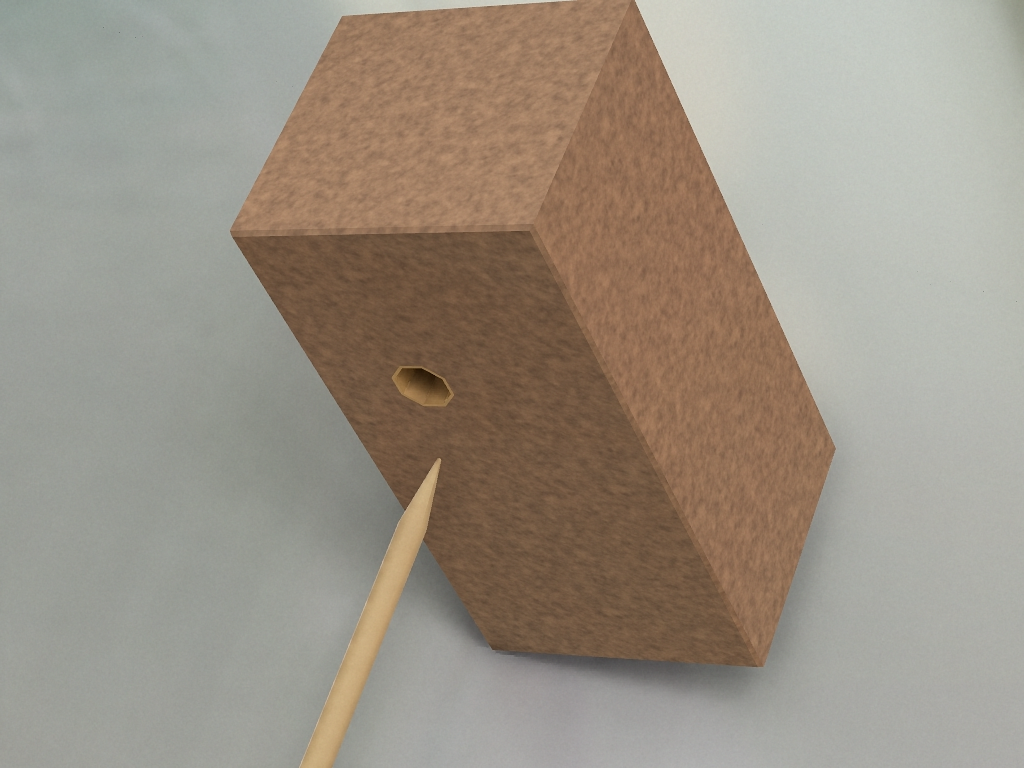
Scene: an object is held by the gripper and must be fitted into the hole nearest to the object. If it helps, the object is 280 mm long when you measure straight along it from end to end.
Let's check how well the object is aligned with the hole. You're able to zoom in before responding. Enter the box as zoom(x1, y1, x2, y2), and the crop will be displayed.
zoom(290, 280, 630, 620)
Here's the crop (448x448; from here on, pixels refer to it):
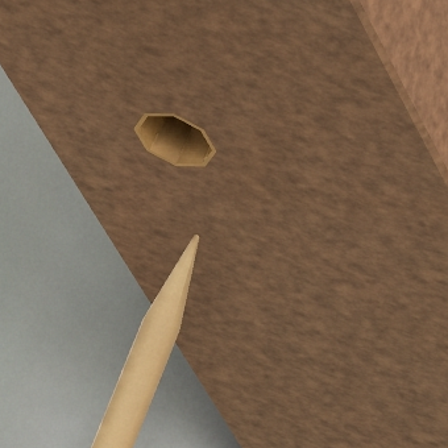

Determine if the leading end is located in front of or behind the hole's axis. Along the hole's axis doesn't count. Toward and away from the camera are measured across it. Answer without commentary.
behind

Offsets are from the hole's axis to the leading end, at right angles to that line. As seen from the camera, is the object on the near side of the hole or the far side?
far
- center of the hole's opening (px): (174, 140)
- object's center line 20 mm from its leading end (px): (137, 384)

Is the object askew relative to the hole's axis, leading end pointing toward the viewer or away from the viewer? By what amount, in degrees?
toward, 3.9°

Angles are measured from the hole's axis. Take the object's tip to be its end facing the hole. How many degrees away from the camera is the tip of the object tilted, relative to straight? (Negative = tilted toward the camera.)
-3.9°

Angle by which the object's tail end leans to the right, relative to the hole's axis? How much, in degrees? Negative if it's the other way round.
1.5
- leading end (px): (196, 236)
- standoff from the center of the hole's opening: 6 mm
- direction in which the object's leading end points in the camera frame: [0.31, -0.80, 0.51]
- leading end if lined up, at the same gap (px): (157, 179)
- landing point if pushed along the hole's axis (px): (213, 197)
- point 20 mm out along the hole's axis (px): (112, 279)
